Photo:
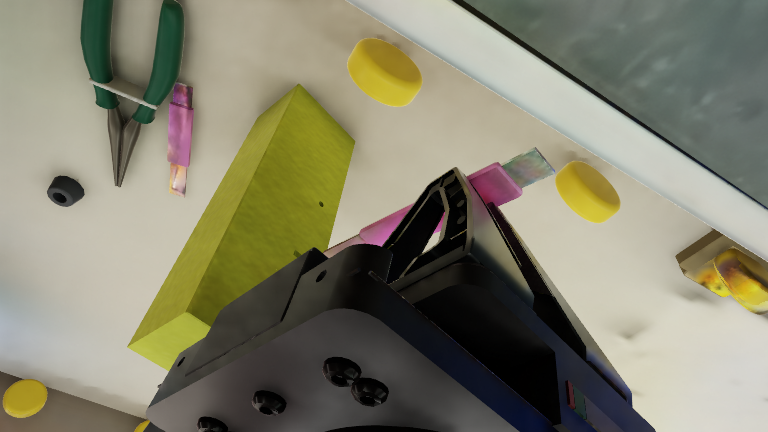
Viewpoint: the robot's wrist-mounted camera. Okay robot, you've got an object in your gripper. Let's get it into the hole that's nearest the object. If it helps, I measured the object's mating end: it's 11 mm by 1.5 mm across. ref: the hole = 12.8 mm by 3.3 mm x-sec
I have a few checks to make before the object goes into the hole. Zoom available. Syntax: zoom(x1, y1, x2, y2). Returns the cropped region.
zoom(270, 200, 440, 370)
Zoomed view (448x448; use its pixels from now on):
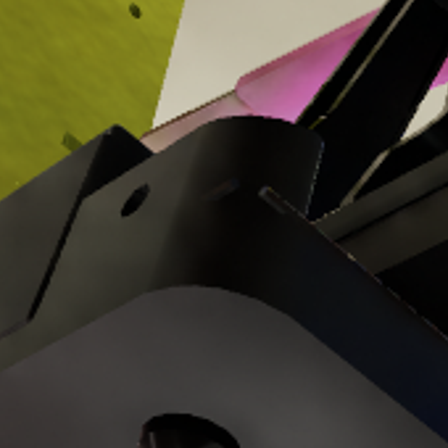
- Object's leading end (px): (163,156)
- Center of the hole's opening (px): (90,159)
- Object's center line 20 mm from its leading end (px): (240,121)
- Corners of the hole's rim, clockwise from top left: (66,130), (118,173), (114,187), (61,144)
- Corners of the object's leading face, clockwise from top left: (142,133), (188,172), (185,179), (138,140)
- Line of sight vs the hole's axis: 51.2°
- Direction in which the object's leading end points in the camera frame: [-0.68, 0.34, 0.65]
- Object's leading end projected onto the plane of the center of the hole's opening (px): (114,184)
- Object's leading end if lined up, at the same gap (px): (140,130)
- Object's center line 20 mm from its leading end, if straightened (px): (252,107)

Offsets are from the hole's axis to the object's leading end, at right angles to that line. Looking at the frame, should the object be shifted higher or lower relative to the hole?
Higher

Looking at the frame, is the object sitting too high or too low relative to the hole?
Too low

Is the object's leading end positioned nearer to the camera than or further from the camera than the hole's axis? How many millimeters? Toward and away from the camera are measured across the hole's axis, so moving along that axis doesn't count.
2.3 mm further

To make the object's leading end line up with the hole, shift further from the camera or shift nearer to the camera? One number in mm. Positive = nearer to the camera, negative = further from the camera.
+2.3

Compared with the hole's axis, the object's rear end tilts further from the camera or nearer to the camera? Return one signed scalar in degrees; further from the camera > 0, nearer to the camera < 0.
-12.3

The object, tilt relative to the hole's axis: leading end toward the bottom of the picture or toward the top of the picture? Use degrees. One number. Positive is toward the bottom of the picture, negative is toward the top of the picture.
-2.4
